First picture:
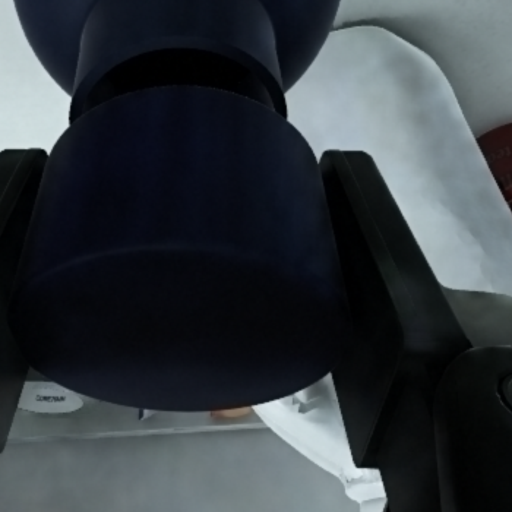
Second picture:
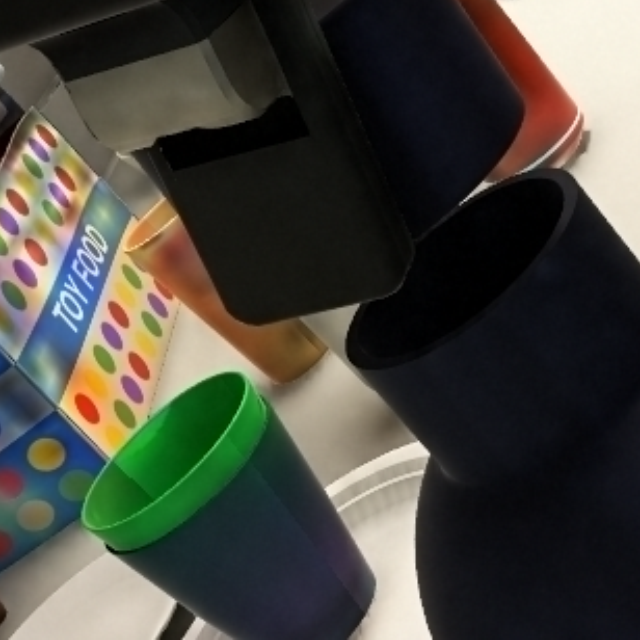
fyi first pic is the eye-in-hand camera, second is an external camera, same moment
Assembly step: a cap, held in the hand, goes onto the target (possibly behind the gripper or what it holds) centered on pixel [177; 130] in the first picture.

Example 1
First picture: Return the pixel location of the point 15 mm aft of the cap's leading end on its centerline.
[178, 275]
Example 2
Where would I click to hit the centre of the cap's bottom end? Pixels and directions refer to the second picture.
[383, 196]
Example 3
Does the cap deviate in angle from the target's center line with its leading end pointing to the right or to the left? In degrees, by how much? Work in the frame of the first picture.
1° right
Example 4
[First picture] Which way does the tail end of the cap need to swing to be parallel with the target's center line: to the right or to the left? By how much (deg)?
1° right
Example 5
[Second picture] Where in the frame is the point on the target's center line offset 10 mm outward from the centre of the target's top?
[409, 206]
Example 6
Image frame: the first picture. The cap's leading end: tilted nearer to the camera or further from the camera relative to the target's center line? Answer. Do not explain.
Further
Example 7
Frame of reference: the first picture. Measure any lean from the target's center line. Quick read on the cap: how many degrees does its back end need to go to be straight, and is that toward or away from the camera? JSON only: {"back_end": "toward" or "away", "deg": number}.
{"back_end": "away", "deg": 4}
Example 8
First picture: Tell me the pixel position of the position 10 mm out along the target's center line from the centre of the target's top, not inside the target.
[177, 174]
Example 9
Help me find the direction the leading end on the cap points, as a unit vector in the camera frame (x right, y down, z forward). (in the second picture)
[0.55, 0.78, 0.28]
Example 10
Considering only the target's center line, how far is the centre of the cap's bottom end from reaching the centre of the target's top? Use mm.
12.9 mm
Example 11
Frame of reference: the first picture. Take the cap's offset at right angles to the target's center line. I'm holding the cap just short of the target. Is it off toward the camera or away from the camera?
It's off away from the camera.
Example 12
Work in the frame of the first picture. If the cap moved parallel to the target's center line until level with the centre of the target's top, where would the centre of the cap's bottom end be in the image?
[179, 137]
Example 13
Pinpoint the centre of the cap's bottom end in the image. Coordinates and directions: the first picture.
[180, 196]
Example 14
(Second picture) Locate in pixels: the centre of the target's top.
[457, 264]
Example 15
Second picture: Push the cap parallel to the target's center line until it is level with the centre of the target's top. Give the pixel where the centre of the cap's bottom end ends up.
[446, 272]
